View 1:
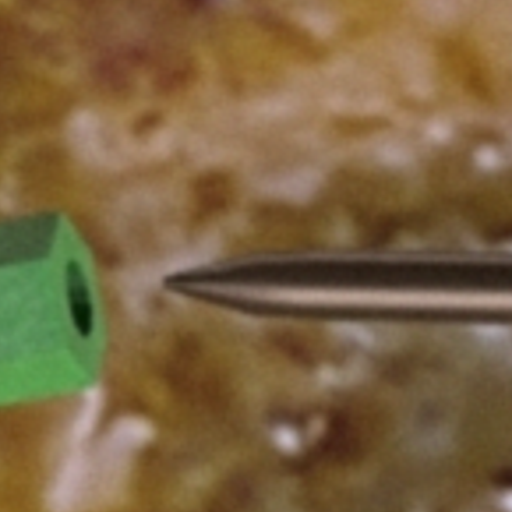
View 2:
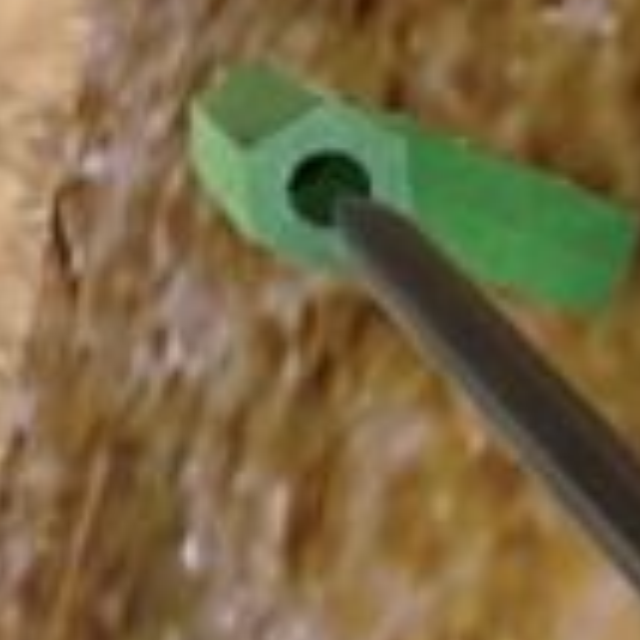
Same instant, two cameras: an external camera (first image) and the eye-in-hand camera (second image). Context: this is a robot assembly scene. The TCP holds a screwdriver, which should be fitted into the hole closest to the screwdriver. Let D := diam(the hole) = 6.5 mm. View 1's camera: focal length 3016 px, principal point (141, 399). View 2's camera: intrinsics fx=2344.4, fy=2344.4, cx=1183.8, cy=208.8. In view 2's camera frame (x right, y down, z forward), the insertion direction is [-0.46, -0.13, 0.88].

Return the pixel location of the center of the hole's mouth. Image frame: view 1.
(79, 298)

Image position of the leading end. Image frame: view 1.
(164, 282)

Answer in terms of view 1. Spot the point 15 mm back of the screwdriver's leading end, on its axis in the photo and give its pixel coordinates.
(353, 286)

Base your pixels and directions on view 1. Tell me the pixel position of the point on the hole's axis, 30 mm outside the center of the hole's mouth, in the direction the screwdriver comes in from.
(444, 227)

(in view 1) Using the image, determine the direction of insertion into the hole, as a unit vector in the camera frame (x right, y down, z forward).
[-0.95, 0.17, 0.26]

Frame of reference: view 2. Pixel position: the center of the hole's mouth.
(330, 189)

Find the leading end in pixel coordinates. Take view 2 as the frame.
(343, 202)

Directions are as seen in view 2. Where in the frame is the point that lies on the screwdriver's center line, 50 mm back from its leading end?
(581, 460)

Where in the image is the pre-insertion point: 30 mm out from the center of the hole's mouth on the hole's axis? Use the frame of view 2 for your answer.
(392, 244)

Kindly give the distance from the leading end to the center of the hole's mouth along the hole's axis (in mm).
7 mm

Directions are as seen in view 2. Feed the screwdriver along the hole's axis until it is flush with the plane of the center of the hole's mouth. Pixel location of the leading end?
(330, 190)

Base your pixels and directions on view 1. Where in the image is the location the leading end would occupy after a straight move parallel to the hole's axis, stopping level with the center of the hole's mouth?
(79, 299)

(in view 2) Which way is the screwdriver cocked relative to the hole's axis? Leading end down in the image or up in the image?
up

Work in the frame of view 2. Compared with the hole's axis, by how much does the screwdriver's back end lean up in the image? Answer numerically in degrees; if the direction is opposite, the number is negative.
-12

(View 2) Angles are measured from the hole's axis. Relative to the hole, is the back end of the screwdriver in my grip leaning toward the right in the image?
Yes

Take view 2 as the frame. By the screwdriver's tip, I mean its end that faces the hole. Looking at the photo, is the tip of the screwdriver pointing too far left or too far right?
It's pointing too far left.
